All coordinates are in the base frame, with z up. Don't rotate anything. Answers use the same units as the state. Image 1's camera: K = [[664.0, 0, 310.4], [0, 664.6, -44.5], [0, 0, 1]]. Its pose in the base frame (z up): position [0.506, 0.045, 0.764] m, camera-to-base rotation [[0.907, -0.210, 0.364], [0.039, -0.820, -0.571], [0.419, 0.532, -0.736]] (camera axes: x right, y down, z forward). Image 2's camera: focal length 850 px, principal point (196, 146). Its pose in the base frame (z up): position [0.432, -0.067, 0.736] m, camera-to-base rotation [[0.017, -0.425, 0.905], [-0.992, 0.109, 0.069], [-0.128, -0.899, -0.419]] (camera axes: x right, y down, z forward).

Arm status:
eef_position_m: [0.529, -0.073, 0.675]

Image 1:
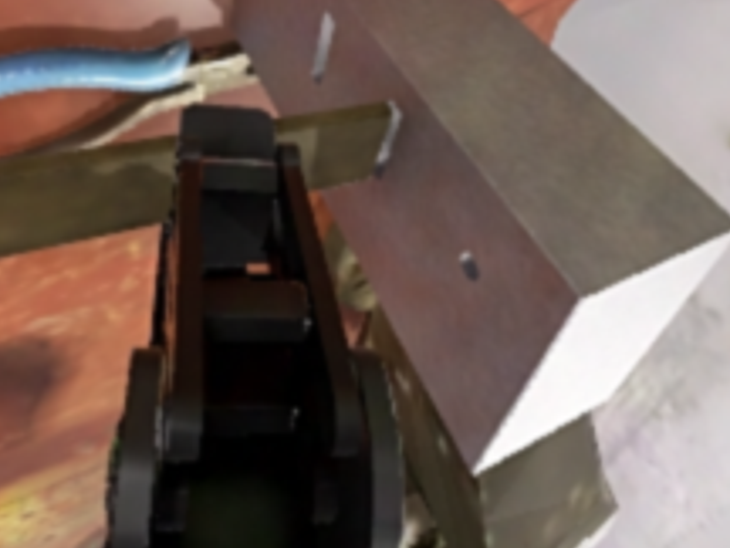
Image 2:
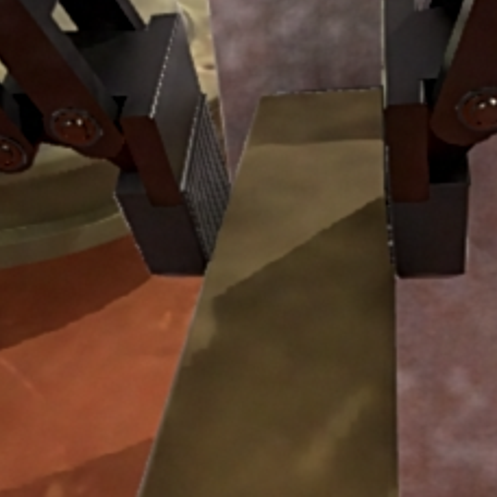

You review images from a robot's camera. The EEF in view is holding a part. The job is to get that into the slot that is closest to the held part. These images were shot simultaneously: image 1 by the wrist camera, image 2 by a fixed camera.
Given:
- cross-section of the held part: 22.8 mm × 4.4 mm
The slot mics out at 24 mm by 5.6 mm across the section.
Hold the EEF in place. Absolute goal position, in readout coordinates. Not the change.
[0.529, -0.073, 0.675]
